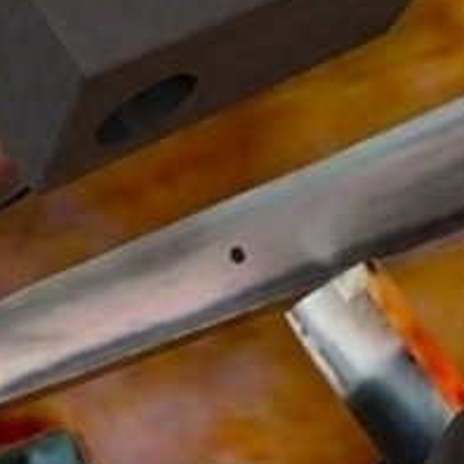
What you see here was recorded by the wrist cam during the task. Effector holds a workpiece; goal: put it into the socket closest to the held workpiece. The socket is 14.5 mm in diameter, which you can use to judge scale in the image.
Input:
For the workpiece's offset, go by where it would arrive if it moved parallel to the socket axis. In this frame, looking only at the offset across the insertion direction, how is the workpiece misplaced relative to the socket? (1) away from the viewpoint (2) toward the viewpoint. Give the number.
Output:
1
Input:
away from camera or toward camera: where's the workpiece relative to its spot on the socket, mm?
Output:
away from camera, 4.5 mm
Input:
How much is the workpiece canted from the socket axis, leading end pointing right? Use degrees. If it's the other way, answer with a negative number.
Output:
0.3
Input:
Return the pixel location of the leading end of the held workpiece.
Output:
[329, 285]
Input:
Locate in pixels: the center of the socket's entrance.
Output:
[146, 109]
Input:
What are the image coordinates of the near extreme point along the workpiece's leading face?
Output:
[326, 279]
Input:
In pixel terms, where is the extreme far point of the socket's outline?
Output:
[157, 123]
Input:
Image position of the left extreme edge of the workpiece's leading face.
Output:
[283, 316]
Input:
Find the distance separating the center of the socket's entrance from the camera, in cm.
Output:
15.3 cm
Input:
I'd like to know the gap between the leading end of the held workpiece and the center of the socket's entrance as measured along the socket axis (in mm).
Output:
29.5
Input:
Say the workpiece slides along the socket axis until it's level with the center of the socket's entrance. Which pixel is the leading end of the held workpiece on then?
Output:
[194, 91]
